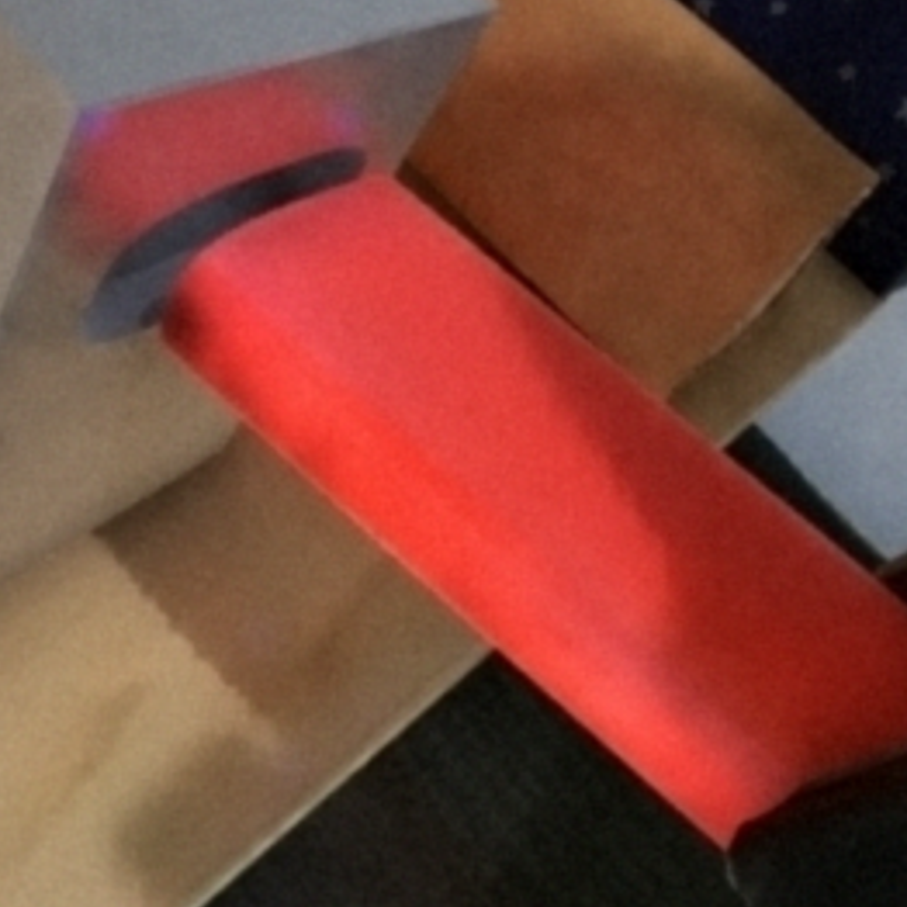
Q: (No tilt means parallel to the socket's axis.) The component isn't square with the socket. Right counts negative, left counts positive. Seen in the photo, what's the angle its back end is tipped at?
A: -5°
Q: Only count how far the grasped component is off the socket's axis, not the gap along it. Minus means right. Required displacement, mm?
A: 3.0 mm
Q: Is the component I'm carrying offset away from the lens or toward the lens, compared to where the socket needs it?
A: It's offset away from the lens.
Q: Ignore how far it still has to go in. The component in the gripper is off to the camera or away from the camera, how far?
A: Away from the camera, 6.2 mm.
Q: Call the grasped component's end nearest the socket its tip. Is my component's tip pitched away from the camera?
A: Yes.
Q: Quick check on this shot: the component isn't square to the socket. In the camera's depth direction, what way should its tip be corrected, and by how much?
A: Toward the camera, 6°
